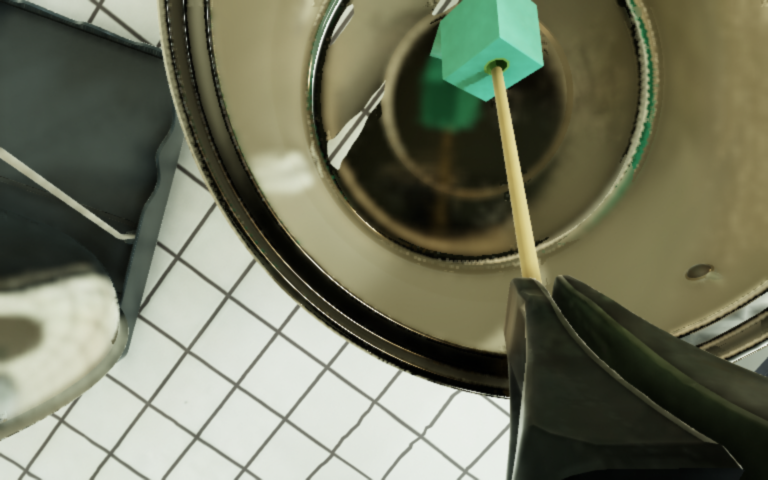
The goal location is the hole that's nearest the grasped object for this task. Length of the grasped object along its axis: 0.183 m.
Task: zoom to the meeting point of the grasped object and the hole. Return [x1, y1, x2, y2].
[450, 50, 550, 150]
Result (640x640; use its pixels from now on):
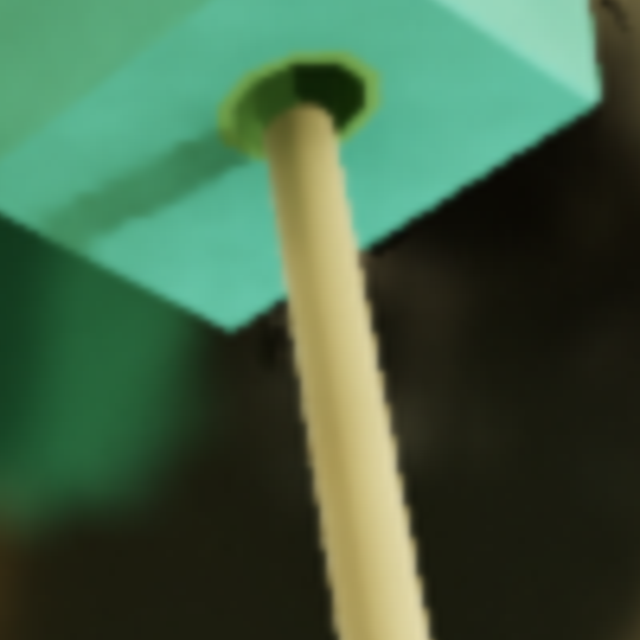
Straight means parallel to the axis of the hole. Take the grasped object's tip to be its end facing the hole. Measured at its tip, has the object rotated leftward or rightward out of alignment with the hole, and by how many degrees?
Leftward, 3°
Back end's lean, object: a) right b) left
a
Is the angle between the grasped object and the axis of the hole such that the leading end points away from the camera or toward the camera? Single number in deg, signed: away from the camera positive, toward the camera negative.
10
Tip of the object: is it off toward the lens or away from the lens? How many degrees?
Away from the lens, 10°
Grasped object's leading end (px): (297, 133)
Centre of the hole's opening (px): (298, 107)
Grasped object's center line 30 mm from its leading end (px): (360, 503)
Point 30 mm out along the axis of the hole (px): (333, 528)
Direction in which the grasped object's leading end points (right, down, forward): [0.00, -0.90, 0.43]
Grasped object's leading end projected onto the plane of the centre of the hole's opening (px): (295, 105)
